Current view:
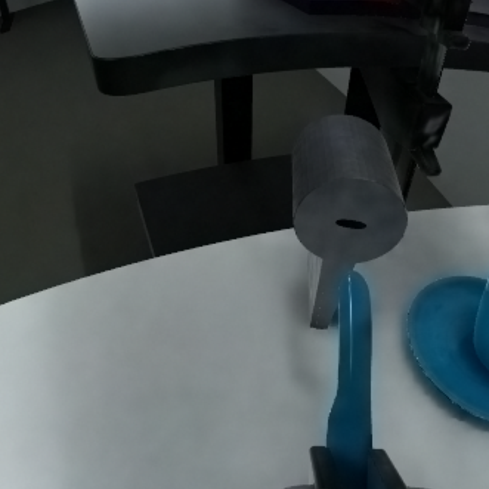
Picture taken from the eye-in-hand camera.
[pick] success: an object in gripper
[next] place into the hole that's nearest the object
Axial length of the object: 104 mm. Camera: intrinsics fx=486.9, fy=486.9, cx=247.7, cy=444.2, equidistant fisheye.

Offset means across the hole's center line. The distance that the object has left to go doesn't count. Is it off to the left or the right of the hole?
left

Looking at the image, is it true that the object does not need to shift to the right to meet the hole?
No

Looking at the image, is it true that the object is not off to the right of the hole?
Yes

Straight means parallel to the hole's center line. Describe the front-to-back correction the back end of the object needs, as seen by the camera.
Leaning toward the camera

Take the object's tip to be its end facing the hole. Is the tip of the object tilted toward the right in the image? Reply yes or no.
yes

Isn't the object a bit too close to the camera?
Yes
